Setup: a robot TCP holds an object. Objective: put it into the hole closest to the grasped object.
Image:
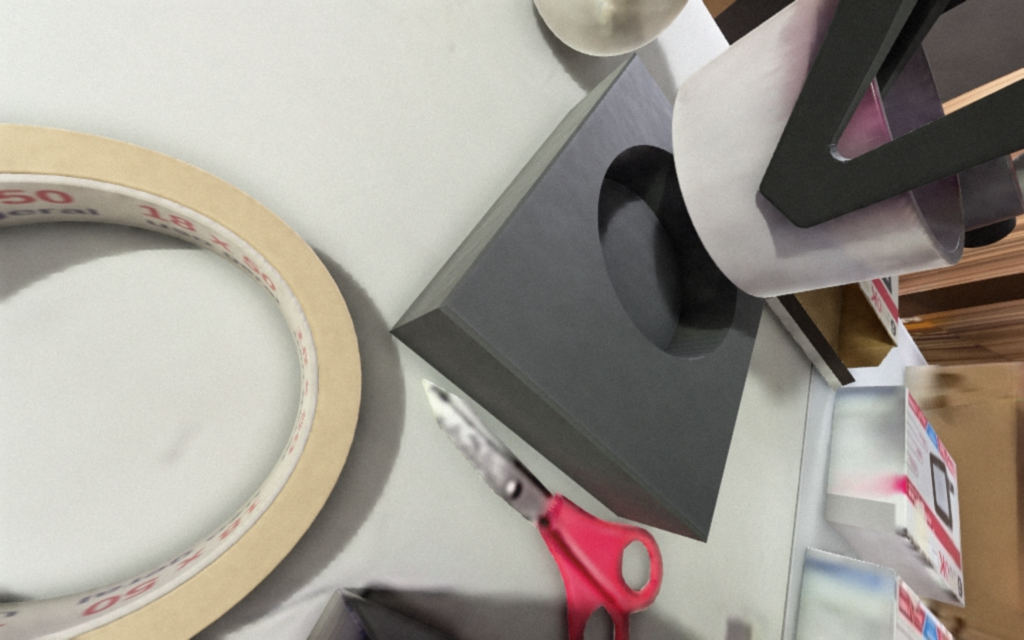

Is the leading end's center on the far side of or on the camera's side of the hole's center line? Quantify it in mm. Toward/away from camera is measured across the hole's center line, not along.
Far side, 14.2 mm
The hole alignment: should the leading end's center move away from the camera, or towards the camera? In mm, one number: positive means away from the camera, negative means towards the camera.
-14.2
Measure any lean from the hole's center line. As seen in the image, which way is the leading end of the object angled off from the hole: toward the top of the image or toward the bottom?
top
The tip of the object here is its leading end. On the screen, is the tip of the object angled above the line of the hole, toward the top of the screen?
Yes
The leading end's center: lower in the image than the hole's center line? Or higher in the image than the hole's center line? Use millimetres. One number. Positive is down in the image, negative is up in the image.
-13.2
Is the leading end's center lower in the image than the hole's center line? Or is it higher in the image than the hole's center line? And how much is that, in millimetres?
Higher, 13.2 mm
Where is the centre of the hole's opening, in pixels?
[677, 249]
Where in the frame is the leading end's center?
[743, 183]
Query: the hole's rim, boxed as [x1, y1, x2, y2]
[597, 145, 736, 359]
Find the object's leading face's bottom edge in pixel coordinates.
[778, 292]
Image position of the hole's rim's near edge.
[610, 280]
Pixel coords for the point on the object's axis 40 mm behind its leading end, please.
[901, 118]
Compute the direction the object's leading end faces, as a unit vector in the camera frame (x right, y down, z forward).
[-0.55, 0.14, 0.82]
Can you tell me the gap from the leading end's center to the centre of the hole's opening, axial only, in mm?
22.3 mm
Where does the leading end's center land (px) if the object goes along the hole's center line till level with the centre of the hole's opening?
[684, 209]
